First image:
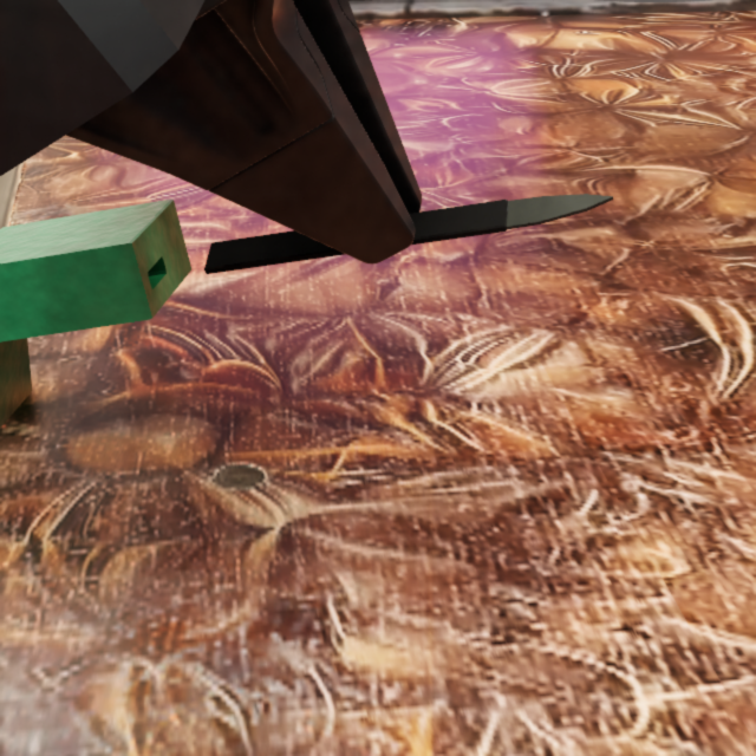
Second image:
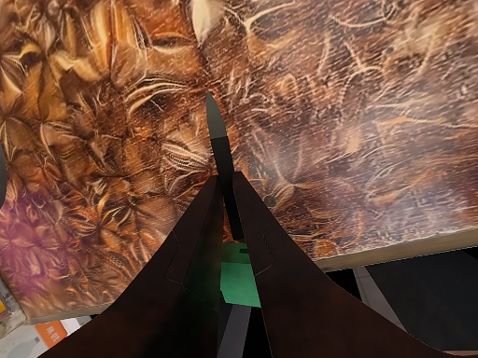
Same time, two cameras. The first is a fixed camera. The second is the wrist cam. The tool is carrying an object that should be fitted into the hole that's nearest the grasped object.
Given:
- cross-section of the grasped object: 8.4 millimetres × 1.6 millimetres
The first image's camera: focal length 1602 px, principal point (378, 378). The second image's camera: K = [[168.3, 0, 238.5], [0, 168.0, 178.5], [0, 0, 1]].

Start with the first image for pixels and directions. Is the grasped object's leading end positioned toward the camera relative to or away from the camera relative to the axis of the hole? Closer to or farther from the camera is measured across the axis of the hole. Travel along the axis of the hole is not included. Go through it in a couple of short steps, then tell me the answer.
The first image: leading end at (208, 258), hole at (157, 272)
The second image: leading end at (240, 238), hole at (247, 251)
Let g be the gap along the axis, d the offset away from the first image's camera, and s the offset downward in the first image
s ≈ -1.2 mm
In the first image it looks 10.3 mm out along the axis: 0.94 g + 0.34 d = 10.3
In the second image it looks -2.6 mm across the axis (right is positive): -0.8 d + 0.6 s = -2.6
Solving: g = 10.1 mm, d = 2.4 mm
=> away

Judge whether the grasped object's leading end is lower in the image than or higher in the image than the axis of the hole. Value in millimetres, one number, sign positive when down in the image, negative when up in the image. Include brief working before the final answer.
Leading end at (208, 258), hole at (157, 272)
Gap along the axis ≈ 10.2 mm
Pushed straight in, it lands at (160, 266)
Its miss has a component of 6.2 px up in the image
Scale that way ≈ 5.07 px/mm
Offset = 6.2 / 5.07 = 1.2 mm
=> -1.2

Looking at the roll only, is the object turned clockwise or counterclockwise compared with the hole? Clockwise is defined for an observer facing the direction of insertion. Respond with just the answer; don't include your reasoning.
counterclockwise

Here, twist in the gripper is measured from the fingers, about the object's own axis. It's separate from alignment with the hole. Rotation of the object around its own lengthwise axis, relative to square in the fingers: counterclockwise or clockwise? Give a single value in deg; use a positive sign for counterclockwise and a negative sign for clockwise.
7

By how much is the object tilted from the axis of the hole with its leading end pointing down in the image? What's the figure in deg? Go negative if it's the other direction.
-1
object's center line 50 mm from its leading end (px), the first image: (455, 222)
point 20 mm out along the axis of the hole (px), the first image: (253, 257)
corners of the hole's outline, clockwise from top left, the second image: (240, 248), (256, 249), (255, 253), (238, 253)
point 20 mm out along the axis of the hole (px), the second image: (241, 224)
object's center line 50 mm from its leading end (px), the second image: (223, 158)
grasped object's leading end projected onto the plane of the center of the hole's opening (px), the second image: (243, 251)
